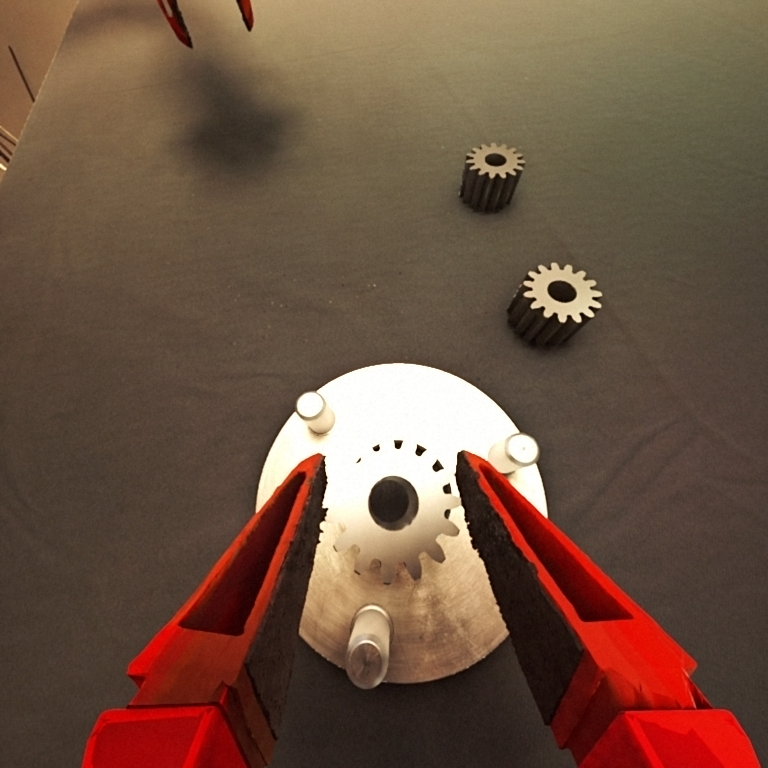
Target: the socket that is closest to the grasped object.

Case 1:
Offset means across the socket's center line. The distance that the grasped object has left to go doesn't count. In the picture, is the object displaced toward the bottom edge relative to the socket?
Yes

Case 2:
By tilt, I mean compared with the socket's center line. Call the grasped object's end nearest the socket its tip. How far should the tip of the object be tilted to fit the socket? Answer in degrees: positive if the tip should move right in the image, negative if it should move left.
+3.8°

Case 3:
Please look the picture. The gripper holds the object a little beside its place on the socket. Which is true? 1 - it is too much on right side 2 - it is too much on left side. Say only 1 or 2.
2

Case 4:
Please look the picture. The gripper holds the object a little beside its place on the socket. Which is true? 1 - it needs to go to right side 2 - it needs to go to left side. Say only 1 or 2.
1

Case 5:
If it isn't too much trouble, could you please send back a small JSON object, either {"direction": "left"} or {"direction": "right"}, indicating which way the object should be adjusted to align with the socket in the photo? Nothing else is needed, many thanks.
{"direction": "right"}
